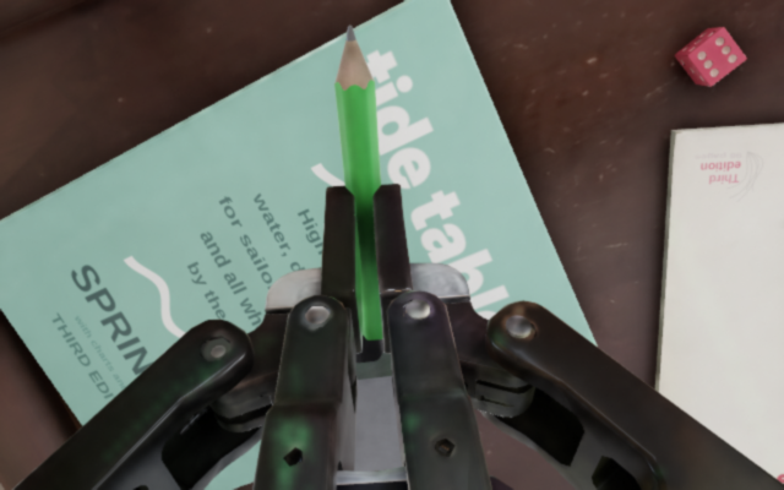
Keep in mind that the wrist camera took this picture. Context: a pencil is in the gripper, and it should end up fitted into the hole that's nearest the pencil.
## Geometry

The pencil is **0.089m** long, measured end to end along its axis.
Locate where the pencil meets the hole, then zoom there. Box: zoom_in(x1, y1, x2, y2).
zoom_in(270, 220, 440, 390)
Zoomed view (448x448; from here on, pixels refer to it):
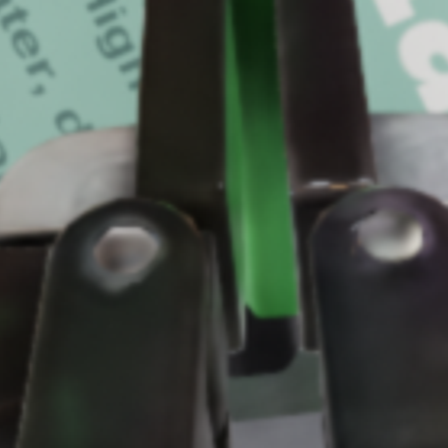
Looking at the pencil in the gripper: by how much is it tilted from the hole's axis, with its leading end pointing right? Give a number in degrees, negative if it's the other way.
-5
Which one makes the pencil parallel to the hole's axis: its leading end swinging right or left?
Right
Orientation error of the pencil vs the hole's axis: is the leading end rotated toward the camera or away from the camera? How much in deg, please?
0°
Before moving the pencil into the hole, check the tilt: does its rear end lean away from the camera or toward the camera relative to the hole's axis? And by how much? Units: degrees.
0°
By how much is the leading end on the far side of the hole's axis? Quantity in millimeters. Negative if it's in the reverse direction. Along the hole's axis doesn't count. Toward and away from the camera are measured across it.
1.7
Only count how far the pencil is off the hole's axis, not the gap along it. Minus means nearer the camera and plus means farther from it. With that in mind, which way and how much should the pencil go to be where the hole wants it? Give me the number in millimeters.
-1.7 mm
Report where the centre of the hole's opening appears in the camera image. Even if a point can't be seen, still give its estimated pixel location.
[255, 336]
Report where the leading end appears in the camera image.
[277, 292]
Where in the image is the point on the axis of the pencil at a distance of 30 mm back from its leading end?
[260, 81]
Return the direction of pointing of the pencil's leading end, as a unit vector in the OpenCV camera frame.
[0.04, 0.80, 0.60]
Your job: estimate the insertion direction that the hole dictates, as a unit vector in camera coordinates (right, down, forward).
[0.12, 0.78, 0.61]
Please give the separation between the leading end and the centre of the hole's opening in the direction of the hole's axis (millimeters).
4.4 mm
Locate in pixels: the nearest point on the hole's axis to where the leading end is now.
[249, 310]
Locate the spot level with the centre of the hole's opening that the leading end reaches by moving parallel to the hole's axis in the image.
[283, 318]
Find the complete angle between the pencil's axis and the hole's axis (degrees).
5°
